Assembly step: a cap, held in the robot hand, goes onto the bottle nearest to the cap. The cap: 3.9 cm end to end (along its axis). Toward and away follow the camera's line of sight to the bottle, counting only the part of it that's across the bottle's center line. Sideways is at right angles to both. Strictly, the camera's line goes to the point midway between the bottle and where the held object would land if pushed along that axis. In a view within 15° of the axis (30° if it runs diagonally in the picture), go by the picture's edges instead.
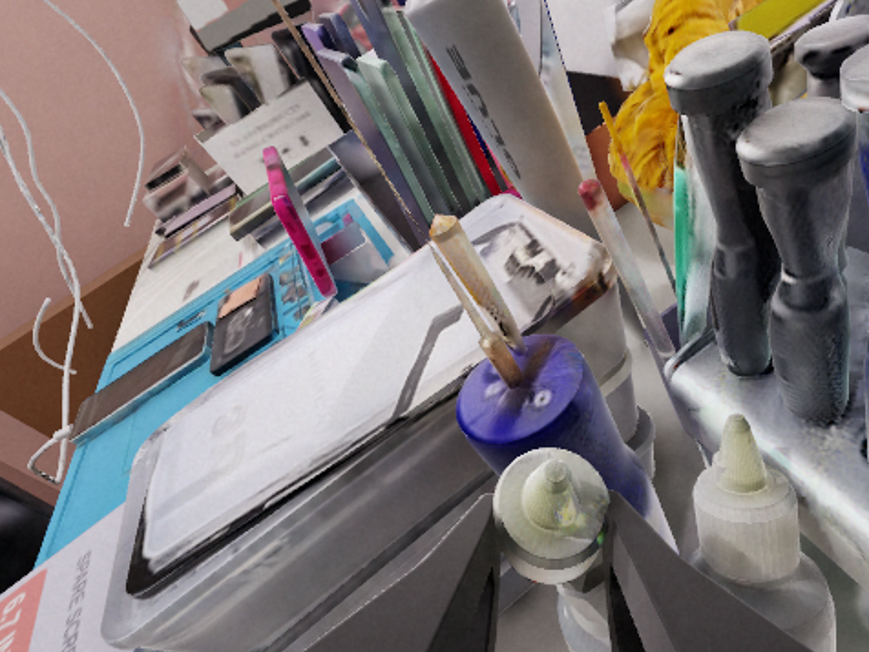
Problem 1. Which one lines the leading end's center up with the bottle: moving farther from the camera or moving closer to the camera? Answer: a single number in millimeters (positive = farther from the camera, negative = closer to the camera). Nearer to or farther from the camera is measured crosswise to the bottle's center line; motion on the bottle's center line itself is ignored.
-2

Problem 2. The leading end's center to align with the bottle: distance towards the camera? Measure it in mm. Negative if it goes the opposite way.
2

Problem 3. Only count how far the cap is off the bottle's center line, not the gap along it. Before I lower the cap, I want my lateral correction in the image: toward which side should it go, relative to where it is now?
The right.

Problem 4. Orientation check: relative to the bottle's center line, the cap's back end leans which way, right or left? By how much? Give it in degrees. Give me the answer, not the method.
10° right

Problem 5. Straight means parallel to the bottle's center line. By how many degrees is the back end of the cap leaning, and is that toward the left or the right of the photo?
10°, toward the right.

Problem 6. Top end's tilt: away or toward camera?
toward

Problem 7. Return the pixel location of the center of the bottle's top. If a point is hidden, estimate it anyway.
[583, 560]

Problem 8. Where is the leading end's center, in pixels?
[548, 530]

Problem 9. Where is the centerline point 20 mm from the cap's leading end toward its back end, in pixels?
[549, 503]

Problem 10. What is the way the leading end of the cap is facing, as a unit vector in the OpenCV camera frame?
[0.00, 0.54, 0.84]

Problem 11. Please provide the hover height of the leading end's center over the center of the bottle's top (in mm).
16

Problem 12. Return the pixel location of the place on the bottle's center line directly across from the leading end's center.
[557, 530]

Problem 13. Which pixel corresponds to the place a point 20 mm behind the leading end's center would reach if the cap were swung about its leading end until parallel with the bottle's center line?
[508, 484]

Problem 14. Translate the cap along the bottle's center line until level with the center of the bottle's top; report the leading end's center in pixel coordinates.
[575, 560]

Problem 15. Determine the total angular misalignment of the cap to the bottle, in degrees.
27
